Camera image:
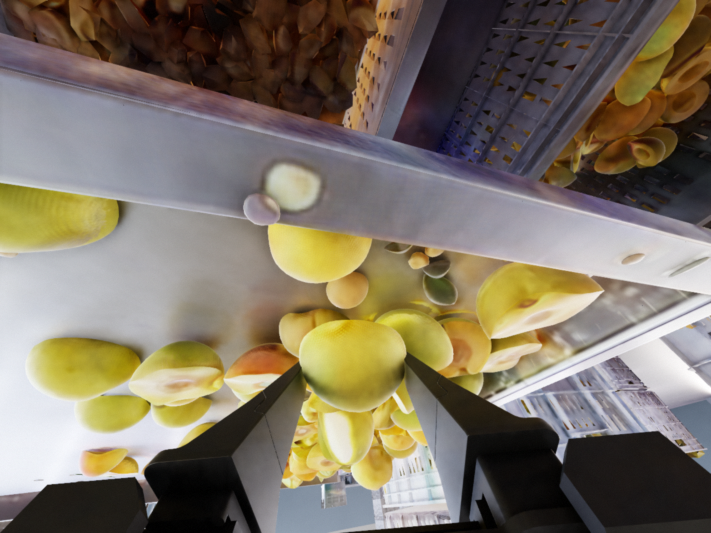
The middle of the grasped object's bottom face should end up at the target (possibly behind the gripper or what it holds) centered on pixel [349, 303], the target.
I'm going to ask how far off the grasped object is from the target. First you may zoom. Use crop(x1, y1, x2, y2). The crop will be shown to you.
crop(280, 280, 440, 440)
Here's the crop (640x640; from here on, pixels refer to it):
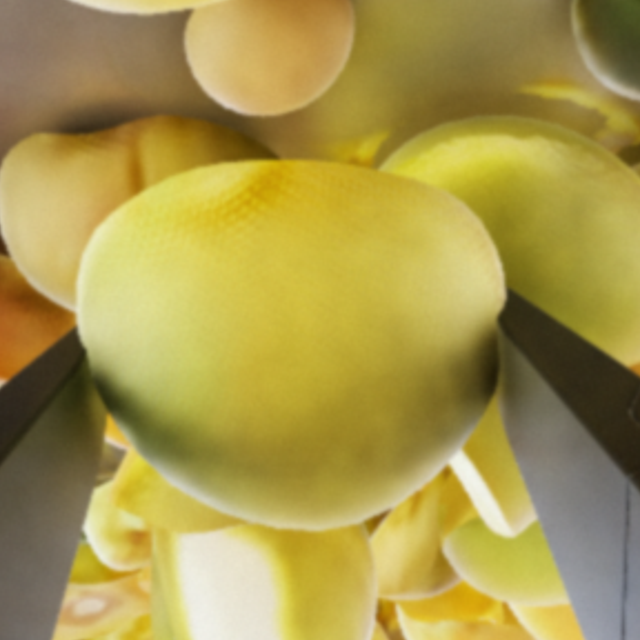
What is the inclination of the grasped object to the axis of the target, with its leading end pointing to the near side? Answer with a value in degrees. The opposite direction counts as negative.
-16
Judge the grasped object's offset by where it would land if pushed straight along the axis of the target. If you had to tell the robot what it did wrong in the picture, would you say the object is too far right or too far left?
I'd say it's too far left.
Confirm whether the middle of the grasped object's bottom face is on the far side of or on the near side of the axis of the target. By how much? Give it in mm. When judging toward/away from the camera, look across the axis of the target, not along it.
6.8 mm to the far side
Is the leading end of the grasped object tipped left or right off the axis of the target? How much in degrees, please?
3 degrees right
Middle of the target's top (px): x=276, y=93
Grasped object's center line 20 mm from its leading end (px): x=294, y=414
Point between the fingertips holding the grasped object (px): x=297, y=322
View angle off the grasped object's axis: 50 degrees
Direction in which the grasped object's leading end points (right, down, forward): [-0.05, -0.50, 0.86]
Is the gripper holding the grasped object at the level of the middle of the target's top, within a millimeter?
No
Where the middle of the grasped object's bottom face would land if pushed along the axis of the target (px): x=268, y=116
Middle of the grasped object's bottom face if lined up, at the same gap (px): x=299, y=273
